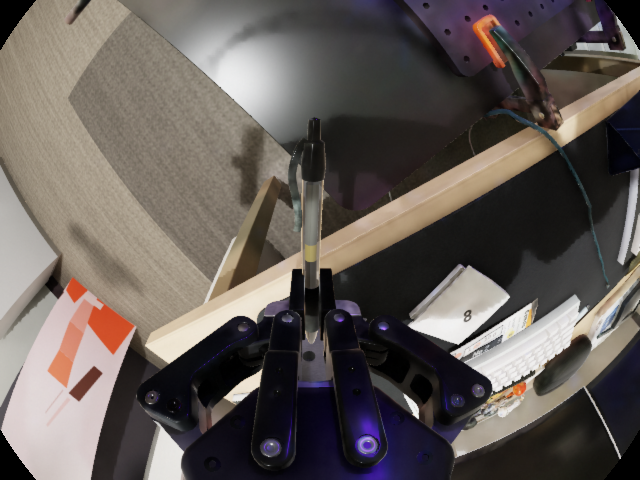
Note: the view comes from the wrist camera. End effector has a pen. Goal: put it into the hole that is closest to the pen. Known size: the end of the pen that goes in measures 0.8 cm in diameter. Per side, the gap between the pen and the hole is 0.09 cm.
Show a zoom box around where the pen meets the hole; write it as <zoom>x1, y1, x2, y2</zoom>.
<zoom>250, 280, 350, 380</zoom>
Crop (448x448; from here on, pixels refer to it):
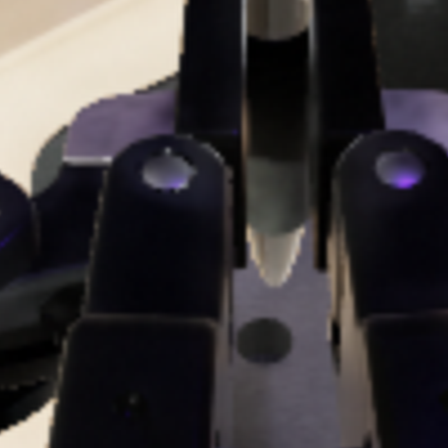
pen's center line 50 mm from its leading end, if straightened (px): [269, 47]

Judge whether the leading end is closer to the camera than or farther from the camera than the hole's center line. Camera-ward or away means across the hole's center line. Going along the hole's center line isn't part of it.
farther

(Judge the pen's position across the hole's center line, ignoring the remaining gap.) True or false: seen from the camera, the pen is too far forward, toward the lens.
False
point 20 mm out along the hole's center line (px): [261, 272]
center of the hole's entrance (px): [264, 341]
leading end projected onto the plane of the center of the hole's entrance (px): [275, 331]
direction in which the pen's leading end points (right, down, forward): [-0.03, 0.86, 0.51]
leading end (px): [274, 276]
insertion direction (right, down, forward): [-0.01, 0.86, 0.51]
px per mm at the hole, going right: 6.0
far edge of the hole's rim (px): [263, 318]
